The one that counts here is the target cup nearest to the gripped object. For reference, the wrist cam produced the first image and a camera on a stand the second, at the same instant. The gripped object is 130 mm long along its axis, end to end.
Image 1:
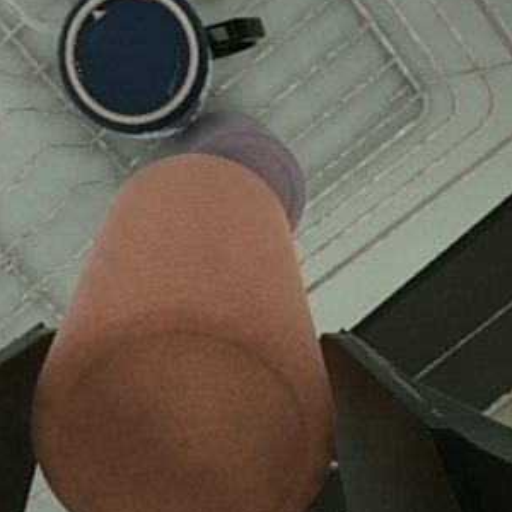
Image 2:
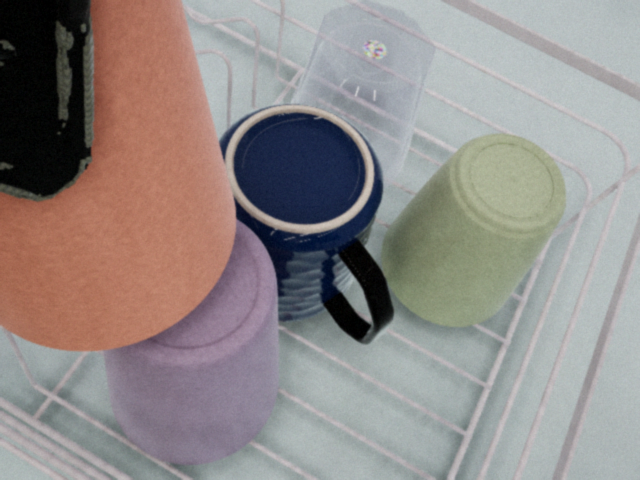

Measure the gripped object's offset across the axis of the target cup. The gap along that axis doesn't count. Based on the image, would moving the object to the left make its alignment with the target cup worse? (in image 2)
Yes
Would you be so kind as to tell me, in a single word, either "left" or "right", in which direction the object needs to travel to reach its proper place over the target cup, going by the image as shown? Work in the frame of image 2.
right
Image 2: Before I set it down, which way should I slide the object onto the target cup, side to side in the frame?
Right
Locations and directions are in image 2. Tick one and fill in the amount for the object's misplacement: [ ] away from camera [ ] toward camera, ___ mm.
Away from camera, 20.6 mm
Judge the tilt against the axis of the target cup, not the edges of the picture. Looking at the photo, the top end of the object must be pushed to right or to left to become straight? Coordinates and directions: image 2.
right
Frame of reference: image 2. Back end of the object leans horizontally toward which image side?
Left
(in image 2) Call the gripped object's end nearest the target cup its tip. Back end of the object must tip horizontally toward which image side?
Right
